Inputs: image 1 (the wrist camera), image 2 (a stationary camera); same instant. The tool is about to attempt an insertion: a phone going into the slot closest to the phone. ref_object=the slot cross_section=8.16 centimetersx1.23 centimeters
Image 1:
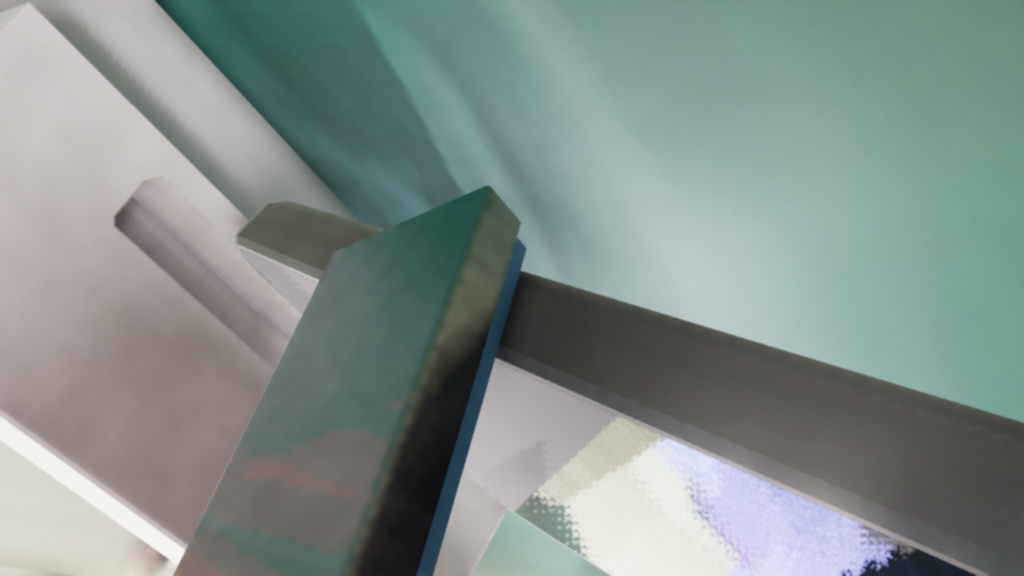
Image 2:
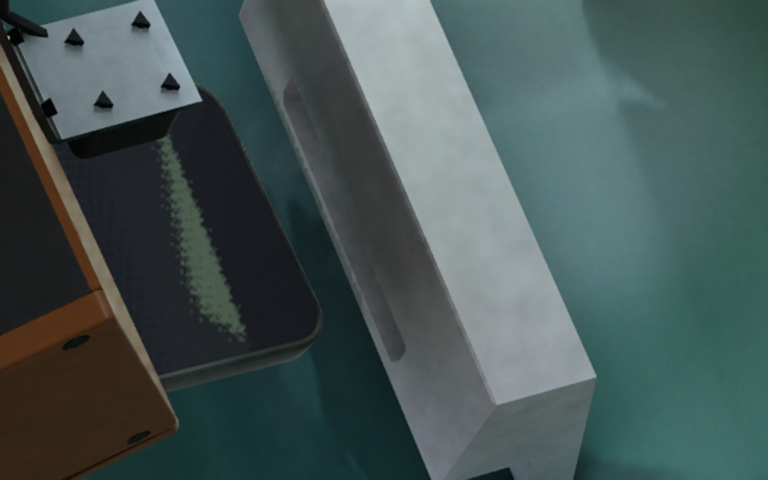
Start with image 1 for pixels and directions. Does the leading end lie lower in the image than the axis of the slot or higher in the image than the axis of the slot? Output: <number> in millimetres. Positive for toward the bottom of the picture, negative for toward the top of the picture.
1.1
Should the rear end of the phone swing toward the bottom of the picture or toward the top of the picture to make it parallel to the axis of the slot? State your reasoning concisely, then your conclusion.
Leading end at [386, 359]
50 mm back along its center line: [533, 436]
If it were straight, that would be at [590, 386]
The difference has a component of 56.0 px toward the bottom of the picture
At about 6.77 px/mm, that's 56.0 / 6.77 = 8.3 mm
Its rear end leans asin(8.3 / 50) = 10° that way, so its leading end points toward the top of the picture
Answer: up
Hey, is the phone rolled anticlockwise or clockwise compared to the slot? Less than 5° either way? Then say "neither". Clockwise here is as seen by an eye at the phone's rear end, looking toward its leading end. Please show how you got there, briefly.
Across its leading end, its midline runs from [368, 380] to [404, 339]
Matched to the slot, that would run from [369, 380] to [404, 338]
So it's rolled about 1° clockwise
Answer: neither
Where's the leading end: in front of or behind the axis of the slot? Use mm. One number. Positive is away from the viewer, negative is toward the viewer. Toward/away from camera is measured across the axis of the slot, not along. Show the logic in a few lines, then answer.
Image 1: leading end at [386, 359], slot at [289, 341]
Image 2: leading end at [265, 212], slot at [342, 220]
Let g be the gap along the axis, d the offset away from image 1's camera, and s the offset downward in image 1
s ≈ 1.1 mm
In image 1 it looks 17.7 mm out along the axis: 0.55 g + 0.84 d = 17.7
In image 2 it looks 18.9 mm out along the axis: 0.93 g + 0.3 d - 0.22 s = 18.9
Solving: g = 17.5 mm, d = 9.6 mm
Answer: 9.6
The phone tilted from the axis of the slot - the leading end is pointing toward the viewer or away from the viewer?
away
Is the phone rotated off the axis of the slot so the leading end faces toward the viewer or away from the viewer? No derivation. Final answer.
away
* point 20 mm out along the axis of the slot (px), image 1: [353, 349]
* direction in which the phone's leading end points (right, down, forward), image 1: [-0.52, -0.17, 0.84]
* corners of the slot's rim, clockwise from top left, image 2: [291, 74], [406, 349], [394, 369], [280, 97]
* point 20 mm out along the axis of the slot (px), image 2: [271, 237]
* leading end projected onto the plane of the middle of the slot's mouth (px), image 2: [326, 198]
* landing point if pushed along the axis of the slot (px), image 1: [331, 352]
